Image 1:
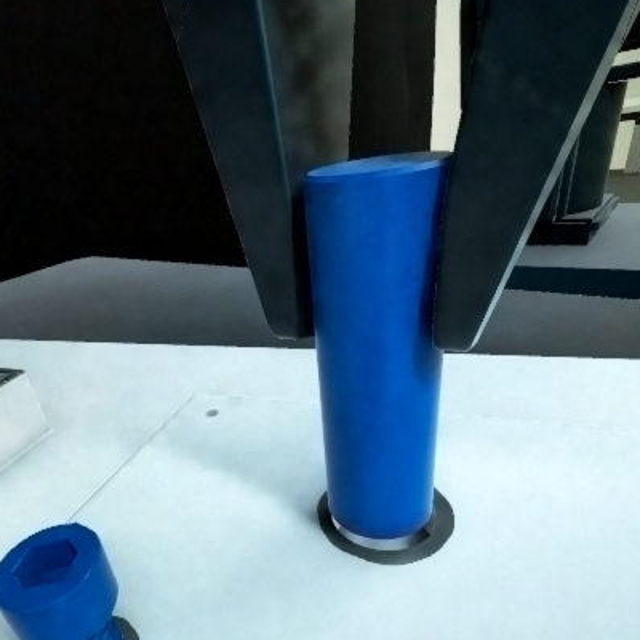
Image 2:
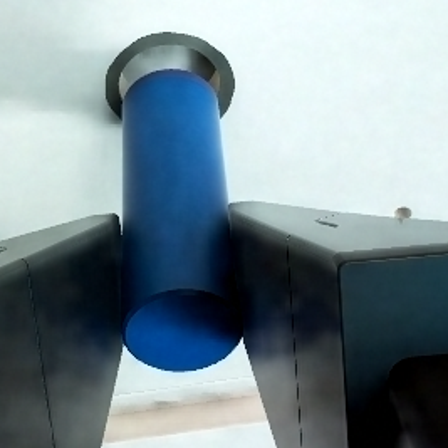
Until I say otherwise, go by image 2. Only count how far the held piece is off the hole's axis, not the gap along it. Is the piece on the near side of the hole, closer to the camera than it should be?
No

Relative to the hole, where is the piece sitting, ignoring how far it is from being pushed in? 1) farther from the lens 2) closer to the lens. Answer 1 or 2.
1

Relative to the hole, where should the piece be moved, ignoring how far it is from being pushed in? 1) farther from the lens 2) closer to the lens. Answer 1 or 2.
2
